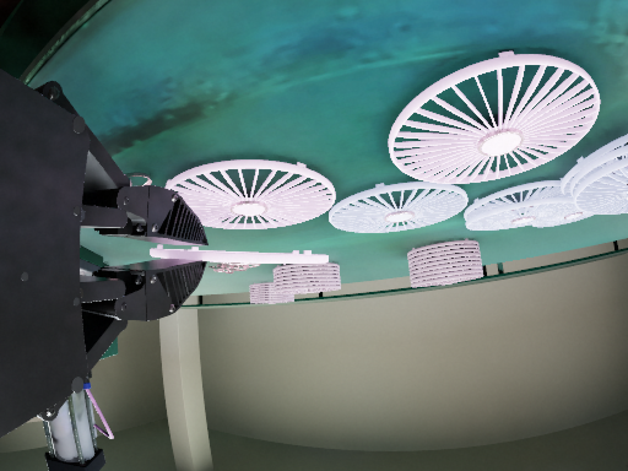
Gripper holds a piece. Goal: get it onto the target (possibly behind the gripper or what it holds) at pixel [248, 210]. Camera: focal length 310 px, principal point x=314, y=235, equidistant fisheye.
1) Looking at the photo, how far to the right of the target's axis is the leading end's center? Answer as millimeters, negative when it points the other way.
-7.8
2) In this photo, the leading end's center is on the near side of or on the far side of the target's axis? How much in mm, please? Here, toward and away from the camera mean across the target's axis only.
Hard to tell from this view: probably between 2.0 mm to the near side and 12.0 mm to the far side. I'd look again from closer, or from another side.
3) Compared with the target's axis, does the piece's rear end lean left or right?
Left
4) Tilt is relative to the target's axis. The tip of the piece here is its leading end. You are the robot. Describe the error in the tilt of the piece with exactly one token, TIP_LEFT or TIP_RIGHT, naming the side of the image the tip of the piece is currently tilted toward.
TIP_RIGHT
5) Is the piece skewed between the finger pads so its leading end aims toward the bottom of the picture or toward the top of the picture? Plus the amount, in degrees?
Up, 89 deg
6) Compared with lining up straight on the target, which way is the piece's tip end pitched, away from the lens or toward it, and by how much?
Toward the lens, 12°
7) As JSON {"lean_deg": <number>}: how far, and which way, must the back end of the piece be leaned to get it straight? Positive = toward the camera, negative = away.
{"lean_deg": 12}
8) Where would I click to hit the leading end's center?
x=239, y=248
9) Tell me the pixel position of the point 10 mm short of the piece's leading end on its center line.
x=239, y=261
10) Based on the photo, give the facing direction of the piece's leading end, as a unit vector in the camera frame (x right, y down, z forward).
[0.03, -1.00, 0.06]
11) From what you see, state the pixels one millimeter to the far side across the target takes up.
0.4
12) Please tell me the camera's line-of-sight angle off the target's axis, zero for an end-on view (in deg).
71 deg
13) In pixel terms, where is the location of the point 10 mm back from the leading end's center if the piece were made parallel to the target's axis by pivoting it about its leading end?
x=239, y=260
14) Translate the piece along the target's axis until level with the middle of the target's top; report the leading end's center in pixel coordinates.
x=239, y=211
